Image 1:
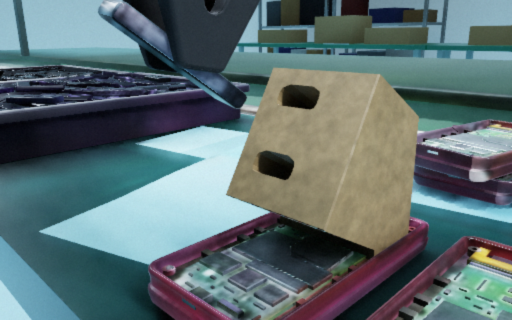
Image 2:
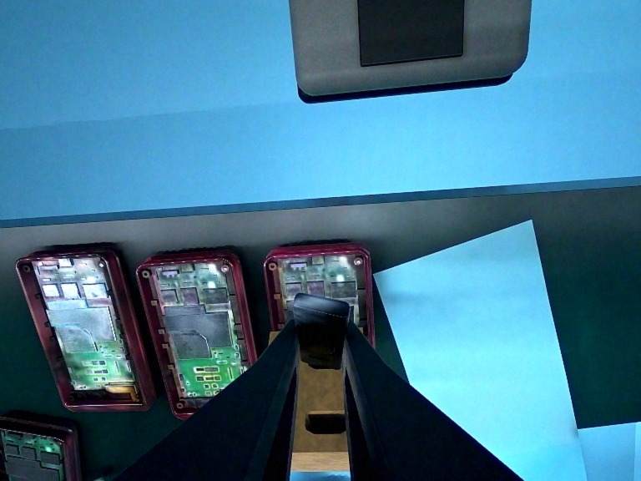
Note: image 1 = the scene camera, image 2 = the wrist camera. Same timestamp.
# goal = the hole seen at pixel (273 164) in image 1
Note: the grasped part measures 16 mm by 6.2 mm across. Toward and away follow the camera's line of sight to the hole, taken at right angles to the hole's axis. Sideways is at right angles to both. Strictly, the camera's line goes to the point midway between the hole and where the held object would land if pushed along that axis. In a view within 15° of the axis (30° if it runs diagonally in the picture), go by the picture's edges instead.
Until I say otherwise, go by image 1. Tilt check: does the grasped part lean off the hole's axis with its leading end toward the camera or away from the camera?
Toward
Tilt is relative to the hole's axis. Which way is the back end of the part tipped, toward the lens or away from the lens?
Away from the lens
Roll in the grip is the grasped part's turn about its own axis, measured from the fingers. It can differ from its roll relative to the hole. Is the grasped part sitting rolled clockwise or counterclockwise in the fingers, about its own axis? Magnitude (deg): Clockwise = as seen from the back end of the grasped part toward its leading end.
Clockwise, 13 degrees
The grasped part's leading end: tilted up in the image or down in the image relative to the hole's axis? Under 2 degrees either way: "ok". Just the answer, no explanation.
Down
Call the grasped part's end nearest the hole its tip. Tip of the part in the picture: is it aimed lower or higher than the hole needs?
lower
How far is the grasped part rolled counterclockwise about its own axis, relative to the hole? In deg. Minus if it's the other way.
-12
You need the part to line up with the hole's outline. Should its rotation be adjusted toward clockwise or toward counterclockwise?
It should be adjusted toward counterclockwise.
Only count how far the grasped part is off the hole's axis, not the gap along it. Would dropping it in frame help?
Yes
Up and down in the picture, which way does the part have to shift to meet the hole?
Down
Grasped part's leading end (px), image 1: (233, 98)
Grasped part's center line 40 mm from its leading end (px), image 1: (127, 20)
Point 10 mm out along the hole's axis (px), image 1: (256, 155)
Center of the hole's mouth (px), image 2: (327, 359)
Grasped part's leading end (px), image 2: (321, 360)
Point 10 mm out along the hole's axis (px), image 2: (324, 350)
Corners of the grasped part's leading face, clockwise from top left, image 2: (303, 348), (343, 358), (340, 372), (299, 362)
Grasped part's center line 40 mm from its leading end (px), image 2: (321, 313)
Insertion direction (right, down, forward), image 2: [0.12, 0.69, 0.72]
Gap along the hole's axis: 28.3 mm
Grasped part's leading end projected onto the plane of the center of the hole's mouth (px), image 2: (329, 388)
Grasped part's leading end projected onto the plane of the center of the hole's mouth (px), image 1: (283, 130)
